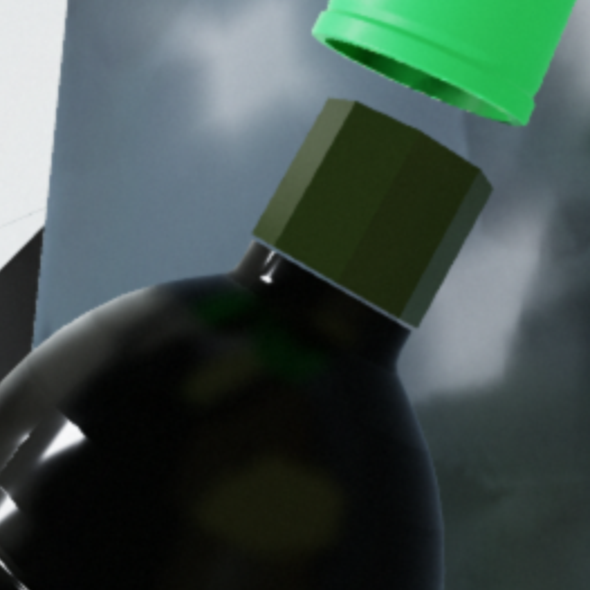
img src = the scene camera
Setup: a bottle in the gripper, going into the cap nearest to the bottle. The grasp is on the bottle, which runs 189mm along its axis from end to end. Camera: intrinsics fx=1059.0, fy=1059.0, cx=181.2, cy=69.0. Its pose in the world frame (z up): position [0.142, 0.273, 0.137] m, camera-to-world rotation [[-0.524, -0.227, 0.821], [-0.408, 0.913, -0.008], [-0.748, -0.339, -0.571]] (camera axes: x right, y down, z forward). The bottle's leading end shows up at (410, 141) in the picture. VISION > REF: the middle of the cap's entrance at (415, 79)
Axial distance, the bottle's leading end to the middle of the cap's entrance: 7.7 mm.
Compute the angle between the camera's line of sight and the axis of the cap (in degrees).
84°
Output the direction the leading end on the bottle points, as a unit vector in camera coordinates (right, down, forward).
[0.50, -0.86, 0.11]
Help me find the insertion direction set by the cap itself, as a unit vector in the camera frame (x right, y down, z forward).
[0.42, -0.91, 0.02]
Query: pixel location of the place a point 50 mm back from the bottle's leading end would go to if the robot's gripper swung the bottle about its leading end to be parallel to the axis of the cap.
(256, 478)
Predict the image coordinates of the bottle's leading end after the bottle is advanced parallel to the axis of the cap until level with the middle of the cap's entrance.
(433, 90)
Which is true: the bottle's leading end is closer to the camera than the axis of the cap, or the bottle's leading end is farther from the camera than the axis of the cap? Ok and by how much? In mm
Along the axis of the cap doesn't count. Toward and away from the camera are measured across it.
Unclear from this view: probably between 1.0 mm closer and 13.0 mm farther. A closer look or another angle would help.
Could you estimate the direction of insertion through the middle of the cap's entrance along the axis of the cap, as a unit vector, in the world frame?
[0.00, -1.00, -0.01]
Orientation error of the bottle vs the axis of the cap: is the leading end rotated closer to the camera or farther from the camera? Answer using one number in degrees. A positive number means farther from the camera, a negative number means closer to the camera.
+6
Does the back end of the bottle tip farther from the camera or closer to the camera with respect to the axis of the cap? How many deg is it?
closer, 6°
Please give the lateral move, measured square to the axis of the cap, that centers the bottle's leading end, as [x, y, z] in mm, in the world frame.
[-0.5, -0.1, 4.7]
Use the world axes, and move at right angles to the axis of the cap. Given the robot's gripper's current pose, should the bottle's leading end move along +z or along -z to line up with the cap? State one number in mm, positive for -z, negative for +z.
-4.7
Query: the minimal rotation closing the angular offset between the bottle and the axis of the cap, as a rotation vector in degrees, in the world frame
[-7, 0, -1]
